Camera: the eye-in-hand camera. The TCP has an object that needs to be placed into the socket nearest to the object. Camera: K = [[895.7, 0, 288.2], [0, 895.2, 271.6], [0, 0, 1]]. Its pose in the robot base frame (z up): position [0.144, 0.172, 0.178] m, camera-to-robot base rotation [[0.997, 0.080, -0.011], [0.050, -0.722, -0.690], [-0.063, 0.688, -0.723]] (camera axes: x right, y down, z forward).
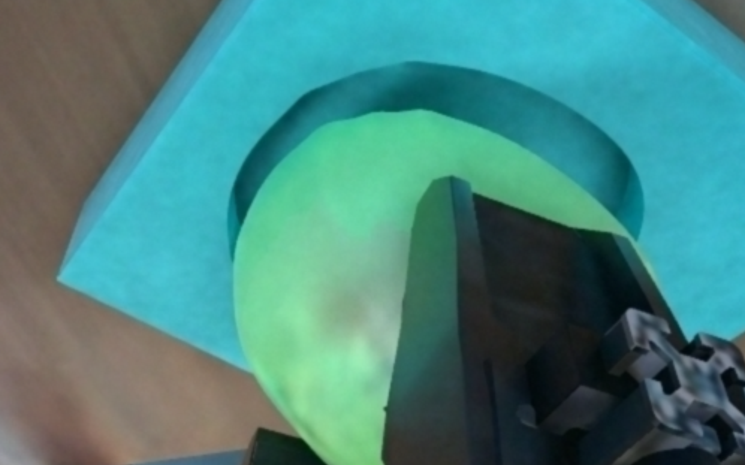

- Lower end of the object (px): (439, 295)
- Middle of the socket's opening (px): (428, 236)
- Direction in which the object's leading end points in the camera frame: [0.40, -0.55, 0.74]
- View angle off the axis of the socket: 41°
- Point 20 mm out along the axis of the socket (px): (435, 323)
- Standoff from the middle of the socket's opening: 14 mm
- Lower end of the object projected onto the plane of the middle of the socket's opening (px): (434, 235)
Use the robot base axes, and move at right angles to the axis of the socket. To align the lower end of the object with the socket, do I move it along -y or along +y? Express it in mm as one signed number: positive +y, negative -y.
0
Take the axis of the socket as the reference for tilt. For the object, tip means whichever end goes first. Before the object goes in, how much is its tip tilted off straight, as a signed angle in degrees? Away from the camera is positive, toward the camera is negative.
+10°
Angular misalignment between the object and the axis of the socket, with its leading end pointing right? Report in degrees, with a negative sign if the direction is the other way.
+18
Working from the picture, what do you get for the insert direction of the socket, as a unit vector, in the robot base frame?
[0.00, 0.00, -1.00]
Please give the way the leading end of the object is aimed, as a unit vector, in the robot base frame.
[0.34, -0.09, -0.93]
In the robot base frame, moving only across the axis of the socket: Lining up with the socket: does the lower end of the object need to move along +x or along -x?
-x
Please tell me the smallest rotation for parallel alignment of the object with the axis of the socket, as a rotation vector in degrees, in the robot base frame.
[5, 20, 0]
